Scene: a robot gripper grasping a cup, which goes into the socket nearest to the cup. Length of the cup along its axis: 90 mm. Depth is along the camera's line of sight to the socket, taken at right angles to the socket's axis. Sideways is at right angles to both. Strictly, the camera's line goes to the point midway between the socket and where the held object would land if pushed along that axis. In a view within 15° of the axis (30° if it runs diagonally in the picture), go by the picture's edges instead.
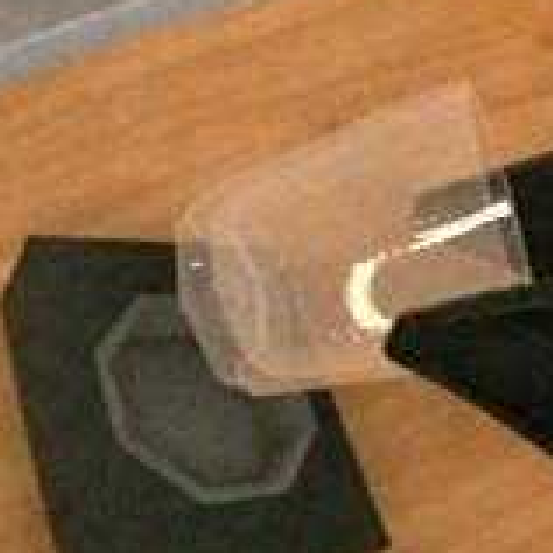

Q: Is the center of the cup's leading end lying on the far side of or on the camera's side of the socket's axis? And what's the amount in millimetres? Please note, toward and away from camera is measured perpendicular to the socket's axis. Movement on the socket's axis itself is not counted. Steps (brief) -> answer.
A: Leading end at [227, 294], socket at [211, 390]
Gap along the axis ≈ 25.0 mm
Pushed straight in, it lands at [193, 336]
Its miss has a component of 30.5 px away from the camera
Scale that way ≈ 2.24 px/mm
Offset = 30.5 / 2.24 = 13.6 mm
So: 13.6 mm to the far side
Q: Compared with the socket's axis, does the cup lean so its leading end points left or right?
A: Left
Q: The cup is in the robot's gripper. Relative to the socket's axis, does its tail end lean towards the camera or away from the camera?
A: Away
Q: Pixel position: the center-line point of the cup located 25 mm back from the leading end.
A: [299, 273]
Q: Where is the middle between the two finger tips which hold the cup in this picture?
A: [417, 237]
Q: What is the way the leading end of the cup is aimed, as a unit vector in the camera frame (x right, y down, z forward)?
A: [-0.93, 0.21, 0.29]
